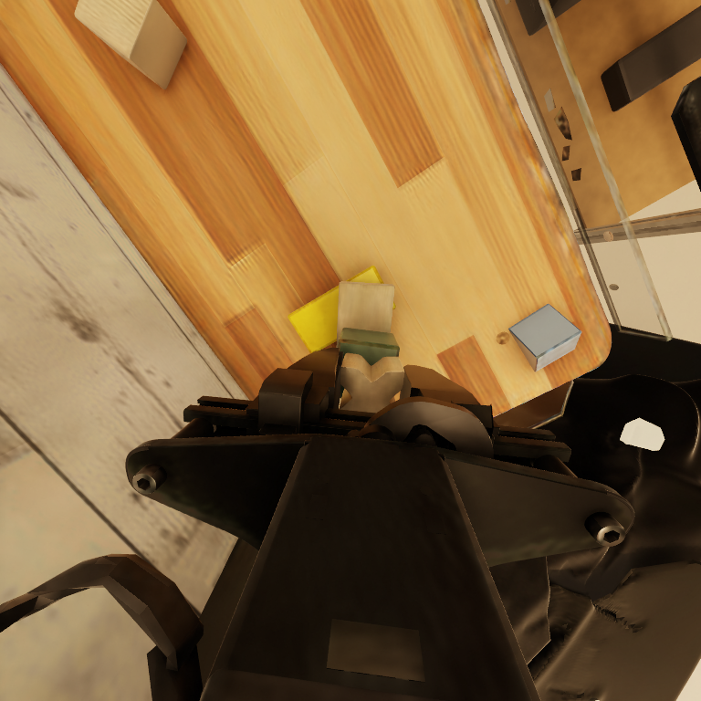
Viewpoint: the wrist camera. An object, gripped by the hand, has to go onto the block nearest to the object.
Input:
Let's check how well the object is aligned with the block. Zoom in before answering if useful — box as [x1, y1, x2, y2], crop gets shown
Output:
[290, 300, 440, 450]
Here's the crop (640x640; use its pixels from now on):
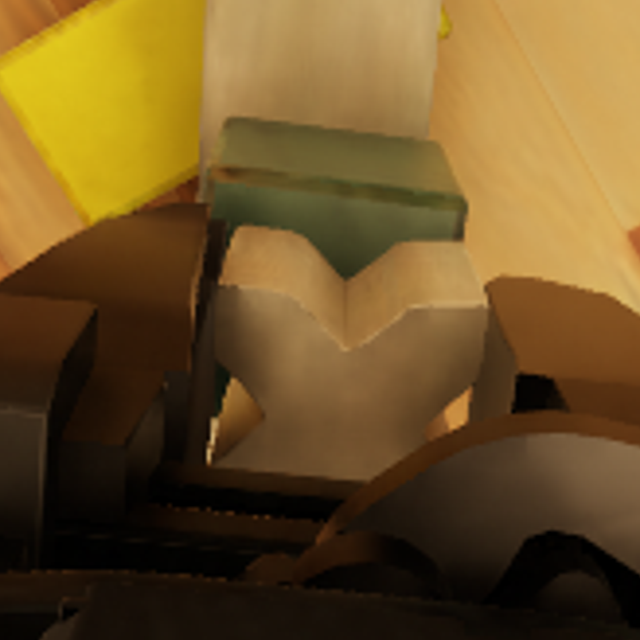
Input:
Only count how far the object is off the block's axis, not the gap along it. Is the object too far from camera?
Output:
Yes
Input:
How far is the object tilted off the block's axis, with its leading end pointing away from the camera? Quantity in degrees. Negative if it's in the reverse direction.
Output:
4
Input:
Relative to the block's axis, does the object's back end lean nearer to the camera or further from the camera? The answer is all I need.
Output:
Nearer
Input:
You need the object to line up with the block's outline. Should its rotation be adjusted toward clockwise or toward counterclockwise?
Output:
It should be adjusted toward clockwise.
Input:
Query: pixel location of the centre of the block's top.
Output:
(319, 312)
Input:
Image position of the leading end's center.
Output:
(339, 342)
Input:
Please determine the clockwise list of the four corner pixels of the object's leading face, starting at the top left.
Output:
(235, 220), (466, 241), (440, 460), (218, 438)
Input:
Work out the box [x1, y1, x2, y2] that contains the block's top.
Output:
[176, 164, 472, 452]
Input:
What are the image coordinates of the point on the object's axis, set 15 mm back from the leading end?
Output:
(340, 389)
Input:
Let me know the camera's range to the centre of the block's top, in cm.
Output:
13.9 cm
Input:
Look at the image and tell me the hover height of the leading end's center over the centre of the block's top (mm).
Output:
3.2
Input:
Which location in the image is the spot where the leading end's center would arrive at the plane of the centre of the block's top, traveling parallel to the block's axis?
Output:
(339, 331)
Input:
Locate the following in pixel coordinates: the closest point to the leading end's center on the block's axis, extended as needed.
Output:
(319, 322)
